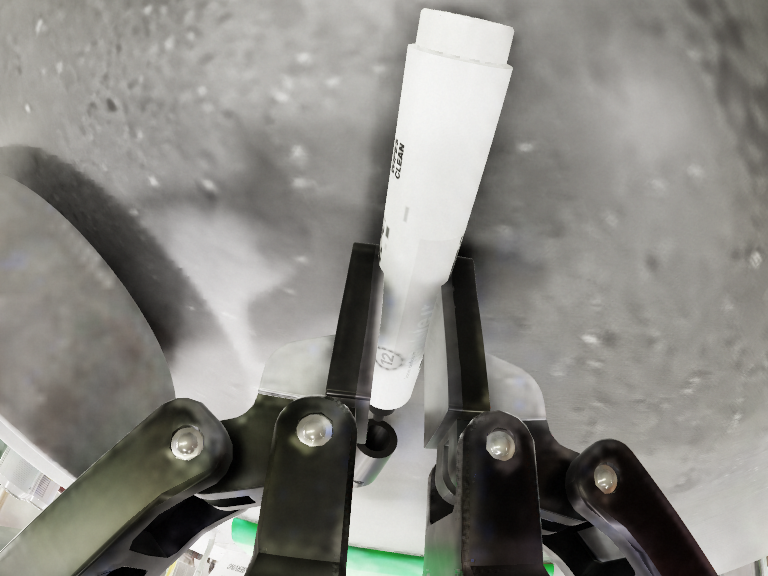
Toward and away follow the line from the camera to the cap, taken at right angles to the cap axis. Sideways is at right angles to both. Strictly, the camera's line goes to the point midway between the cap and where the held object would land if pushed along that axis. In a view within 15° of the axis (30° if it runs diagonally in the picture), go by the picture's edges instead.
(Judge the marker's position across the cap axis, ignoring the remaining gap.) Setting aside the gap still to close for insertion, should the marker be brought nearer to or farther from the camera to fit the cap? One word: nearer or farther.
nearer

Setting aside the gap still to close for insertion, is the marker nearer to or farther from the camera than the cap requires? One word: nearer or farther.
farther

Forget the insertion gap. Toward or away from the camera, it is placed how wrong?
Too far away from the camera

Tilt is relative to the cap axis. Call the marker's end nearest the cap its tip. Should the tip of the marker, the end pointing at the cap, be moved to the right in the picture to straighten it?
No

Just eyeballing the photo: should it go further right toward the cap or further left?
It should go further right.
